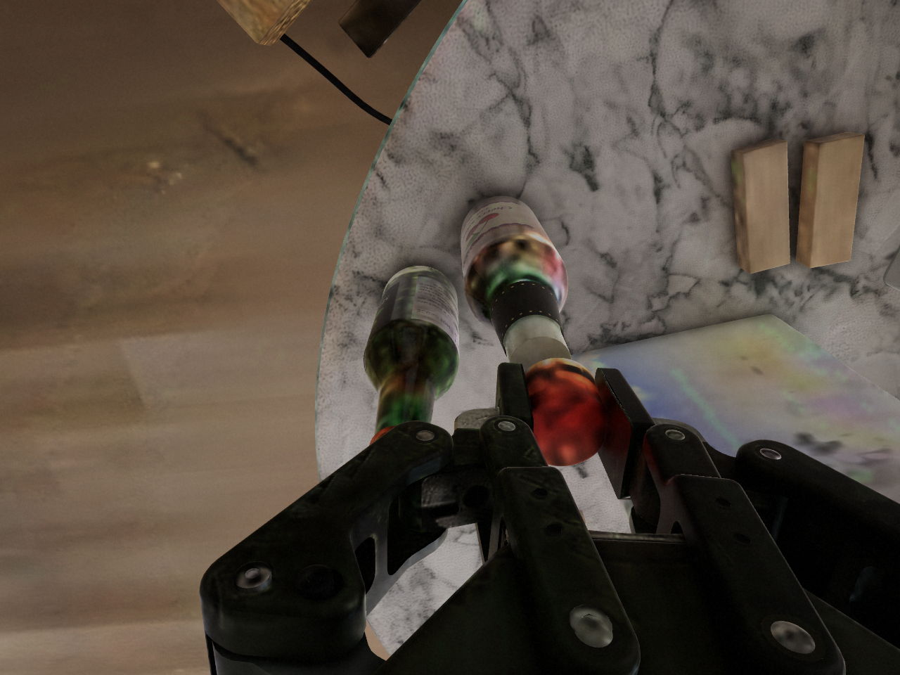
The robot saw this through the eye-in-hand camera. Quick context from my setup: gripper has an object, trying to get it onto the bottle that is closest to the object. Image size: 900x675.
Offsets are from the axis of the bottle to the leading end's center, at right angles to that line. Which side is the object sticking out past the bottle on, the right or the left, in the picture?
right

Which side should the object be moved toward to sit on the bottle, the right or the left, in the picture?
left

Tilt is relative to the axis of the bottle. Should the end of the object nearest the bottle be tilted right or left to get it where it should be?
left
